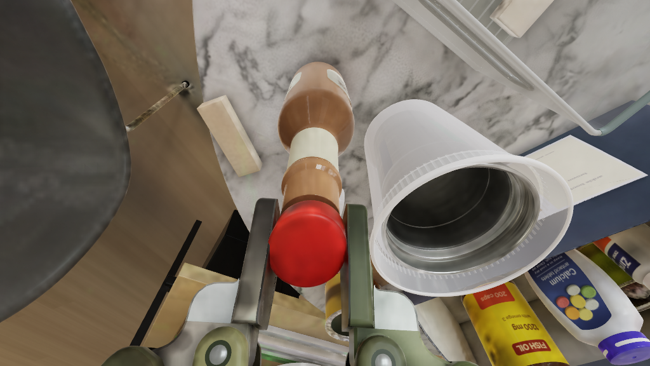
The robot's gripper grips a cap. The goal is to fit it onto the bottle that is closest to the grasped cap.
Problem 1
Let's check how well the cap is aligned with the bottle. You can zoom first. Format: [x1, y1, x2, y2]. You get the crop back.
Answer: [210, 140, 370, 300]
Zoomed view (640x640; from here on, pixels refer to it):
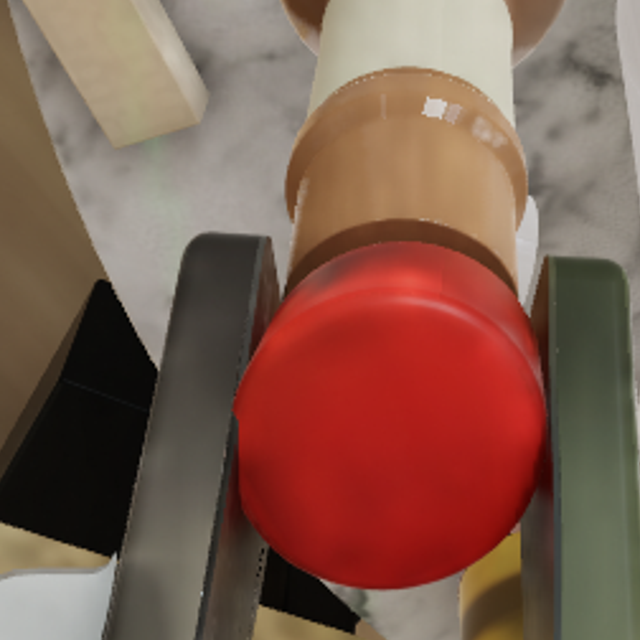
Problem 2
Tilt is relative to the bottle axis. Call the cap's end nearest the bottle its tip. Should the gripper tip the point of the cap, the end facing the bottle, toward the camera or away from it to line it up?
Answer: Toward the camera
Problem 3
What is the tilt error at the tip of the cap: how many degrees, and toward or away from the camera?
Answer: 20° away from the camera
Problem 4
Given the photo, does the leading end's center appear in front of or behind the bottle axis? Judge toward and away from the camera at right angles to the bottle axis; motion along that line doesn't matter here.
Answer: in front
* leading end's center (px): [398, 380]
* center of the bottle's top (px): [401, 314]
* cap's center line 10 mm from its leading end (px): [396, 438]
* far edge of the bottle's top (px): [399, 399]
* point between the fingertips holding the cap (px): [412, 294]
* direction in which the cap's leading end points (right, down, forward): [-0.03, -0.26, 0.97]
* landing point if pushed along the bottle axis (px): [401, 300]
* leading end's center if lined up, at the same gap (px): [399, 395]
